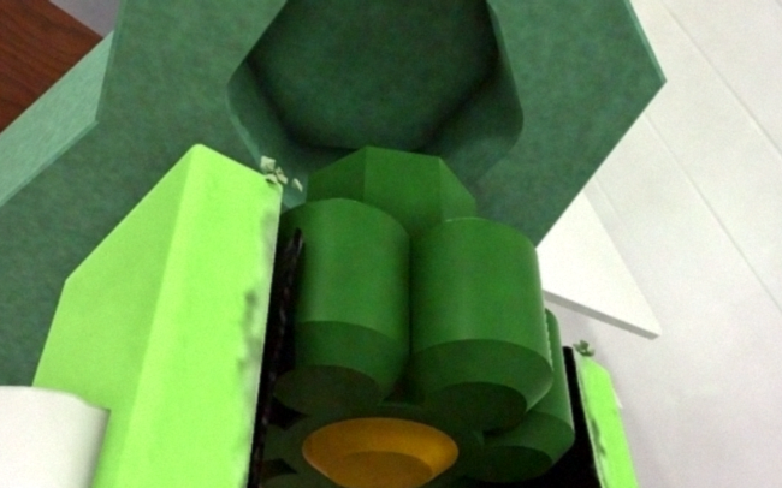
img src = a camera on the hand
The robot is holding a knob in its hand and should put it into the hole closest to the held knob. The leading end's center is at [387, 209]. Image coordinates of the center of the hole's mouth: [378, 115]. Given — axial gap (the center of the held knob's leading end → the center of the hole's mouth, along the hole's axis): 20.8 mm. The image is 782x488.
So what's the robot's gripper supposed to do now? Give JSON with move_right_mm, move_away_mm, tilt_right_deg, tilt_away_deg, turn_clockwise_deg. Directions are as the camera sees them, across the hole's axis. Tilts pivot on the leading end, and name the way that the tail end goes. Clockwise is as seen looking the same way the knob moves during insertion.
{"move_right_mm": 0.3, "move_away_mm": -0.4, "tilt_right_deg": 6, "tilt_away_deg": -8, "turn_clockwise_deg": 0}
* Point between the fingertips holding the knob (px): [379, 311]
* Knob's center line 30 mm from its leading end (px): [380, 434]
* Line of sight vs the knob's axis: 47°
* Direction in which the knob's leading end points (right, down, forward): [0.01, -0.80, 0.60]
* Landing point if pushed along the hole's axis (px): [377, 118]
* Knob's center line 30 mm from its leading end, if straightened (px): [409, 410]
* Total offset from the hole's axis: 0.5 mm
